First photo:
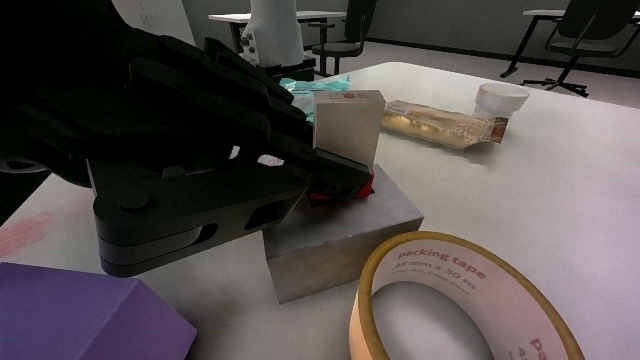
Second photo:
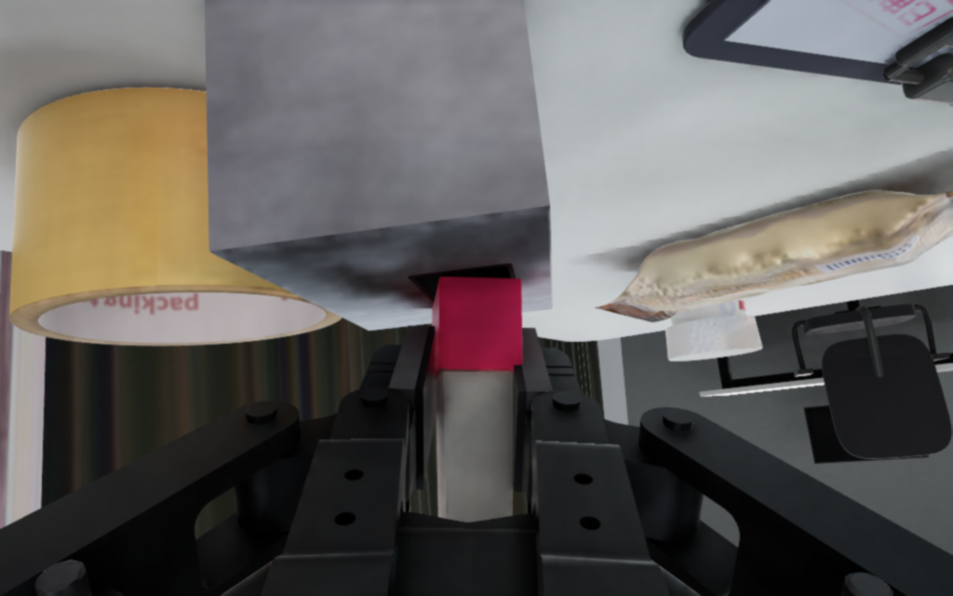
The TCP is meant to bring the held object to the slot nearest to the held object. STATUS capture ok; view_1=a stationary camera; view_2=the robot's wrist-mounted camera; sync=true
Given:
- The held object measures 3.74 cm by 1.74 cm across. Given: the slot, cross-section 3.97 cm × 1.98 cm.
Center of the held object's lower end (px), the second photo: (472, 295)
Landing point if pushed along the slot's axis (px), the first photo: (338, 189)
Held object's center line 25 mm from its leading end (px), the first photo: (341, 159)
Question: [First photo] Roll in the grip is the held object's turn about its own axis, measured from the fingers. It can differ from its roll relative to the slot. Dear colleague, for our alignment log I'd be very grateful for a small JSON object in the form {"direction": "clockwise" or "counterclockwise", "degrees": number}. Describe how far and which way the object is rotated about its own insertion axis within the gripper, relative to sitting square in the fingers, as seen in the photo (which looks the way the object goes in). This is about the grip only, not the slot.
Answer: {"direction": "clockwise", "degrees": 6}
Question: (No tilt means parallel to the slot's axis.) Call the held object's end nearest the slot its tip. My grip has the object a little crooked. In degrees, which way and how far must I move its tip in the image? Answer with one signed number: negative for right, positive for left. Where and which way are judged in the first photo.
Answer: -2°
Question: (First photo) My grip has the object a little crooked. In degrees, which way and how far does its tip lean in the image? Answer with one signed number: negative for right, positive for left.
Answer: 2°
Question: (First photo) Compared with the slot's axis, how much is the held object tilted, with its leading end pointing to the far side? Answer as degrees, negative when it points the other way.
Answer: 6
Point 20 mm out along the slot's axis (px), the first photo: (340, 165)
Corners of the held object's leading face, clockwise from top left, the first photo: (310, 179), (363, 177), (369, 196), (311, 199)
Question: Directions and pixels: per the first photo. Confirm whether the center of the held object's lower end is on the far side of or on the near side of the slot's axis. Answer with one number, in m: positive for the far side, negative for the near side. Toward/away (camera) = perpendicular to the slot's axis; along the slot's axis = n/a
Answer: -0.0001
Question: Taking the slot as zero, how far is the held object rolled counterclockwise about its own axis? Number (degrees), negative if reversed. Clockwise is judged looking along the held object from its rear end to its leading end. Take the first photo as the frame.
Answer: -13
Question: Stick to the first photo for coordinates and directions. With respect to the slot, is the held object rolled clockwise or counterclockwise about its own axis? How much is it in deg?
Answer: 13° clockwise
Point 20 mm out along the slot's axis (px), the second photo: (480, 374)
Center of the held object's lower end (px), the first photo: (338, 188)
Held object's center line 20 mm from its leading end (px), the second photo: (471, 379)
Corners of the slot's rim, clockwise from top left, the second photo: (413, 277), (507, 265), (518, 300), (445, 309)
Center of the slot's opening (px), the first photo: (338, 189)
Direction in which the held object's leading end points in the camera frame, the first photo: [-0.02, 0.70, 0.71]
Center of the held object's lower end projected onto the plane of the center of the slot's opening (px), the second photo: (471, 290)
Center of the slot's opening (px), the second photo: (472, 290)
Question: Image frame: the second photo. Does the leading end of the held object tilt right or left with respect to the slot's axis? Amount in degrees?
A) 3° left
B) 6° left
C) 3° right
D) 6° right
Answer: D
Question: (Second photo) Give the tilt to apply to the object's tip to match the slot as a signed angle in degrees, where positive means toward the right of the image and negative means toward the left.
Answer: -6°
